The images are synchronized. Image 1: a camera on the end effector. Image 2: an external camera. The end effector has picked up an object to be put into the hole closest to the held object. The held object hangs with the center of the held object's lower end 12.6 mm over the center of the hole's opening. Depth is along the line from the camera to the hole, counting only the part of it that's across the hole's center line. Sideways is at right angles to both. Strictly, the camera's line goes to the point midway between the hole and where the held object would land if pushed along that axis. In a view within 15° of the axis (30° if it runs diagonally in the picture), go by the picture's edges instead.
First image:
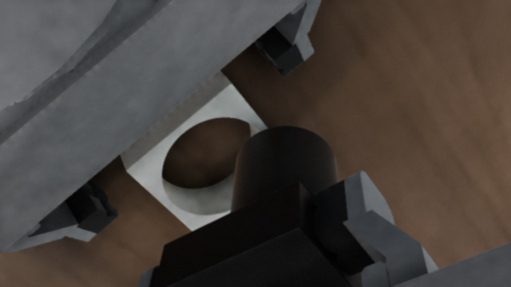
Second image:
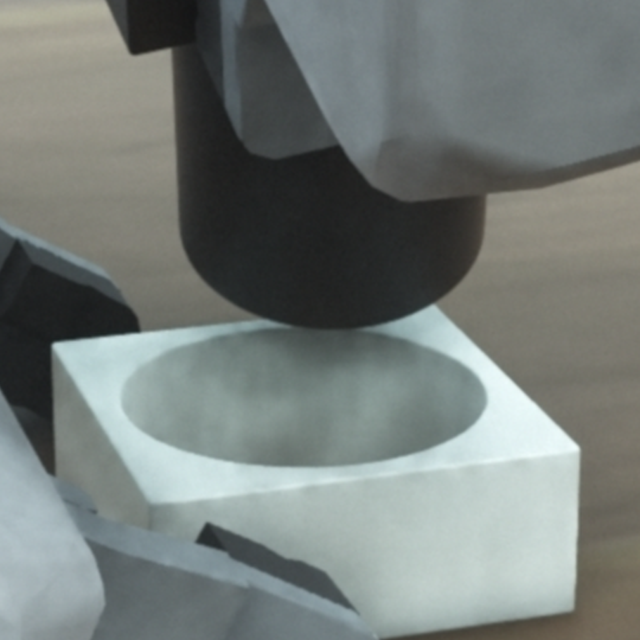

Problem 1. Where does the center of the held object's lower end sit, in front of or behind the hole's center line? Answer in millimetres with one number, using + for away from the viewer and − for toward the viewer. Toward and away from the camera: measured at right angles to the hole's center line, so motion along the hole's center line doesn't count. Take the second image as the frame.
22
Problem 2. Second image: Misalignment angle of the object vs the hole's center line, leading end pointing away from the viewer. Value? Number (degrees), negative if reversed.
25
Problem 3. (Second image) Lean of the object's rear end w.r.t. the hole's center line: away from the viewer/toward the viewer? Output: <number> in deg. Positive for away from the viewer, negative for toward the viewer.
-25
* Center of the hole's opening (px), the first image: (217, 168)
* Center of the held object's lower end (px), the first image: (286, 166)
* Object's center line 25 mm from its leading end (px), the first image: (285, 214)
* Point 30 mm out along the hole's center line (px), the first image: (245, 213)
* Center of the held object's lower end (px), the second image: (331, 223)
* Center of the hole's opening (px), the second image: (303, 393)
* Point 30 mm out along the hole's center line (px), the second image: (303, 135)
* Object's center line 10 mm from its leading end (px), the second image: (332, 160)
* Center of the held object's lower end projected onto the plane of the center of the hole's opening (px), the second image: (331, 323)
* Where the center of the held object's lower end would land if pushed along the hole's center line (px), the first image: (272, 149)
